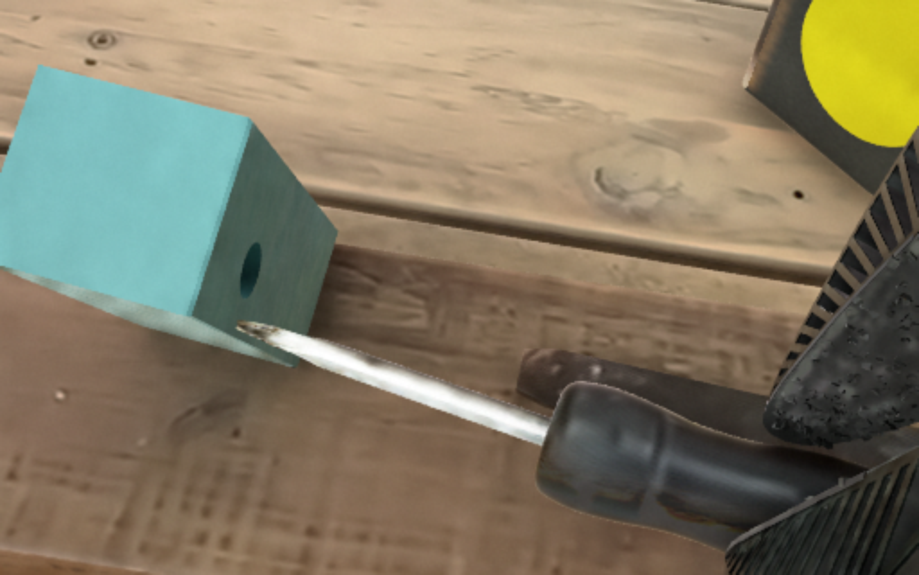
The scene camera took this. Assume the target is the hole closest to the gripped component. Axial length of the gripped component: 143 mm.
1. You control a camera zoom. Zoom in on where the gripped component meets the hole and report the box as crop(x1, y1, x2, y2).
crop(150, 220, 440, 510)
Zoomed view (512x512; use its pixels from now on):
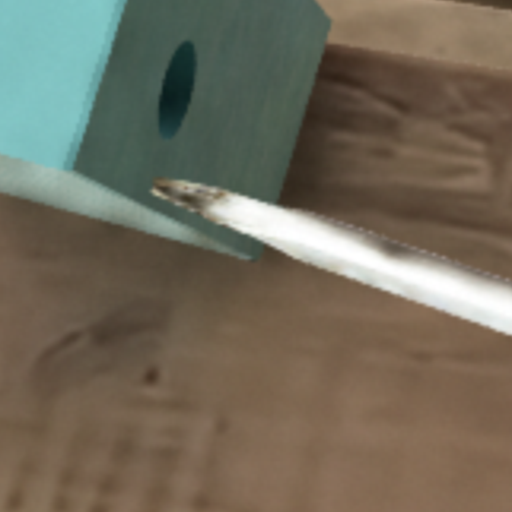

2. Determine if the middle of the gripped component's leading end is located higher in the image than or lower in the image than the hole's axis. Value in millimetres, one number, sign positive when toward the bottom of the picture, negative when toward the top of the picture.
8.8

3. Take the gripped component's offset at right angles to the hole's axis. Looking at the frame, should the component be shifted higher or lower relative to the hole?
Higher

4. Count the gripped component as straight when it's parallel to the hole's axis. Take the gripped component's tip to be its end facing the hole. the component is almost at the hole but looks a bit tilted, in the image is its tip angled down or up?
its tip is angled up.

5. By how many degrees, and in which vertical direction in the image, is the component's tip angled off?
4° up

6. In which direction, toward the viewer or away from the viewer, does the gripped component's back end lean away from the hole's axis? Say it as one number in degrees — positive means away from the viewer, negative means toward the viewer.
-4

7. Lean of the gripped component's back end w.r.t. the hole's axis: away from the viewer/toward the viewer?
toward
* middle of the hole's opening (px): (177, 90)
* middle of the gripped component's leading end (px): (152, 183)
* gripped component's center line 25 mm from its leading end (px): (408, 274)
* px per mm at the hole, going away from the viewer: 3.2
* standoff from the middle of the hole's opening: 0.8 mm
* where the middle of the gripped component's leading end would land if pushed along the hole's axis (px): (144, 181)
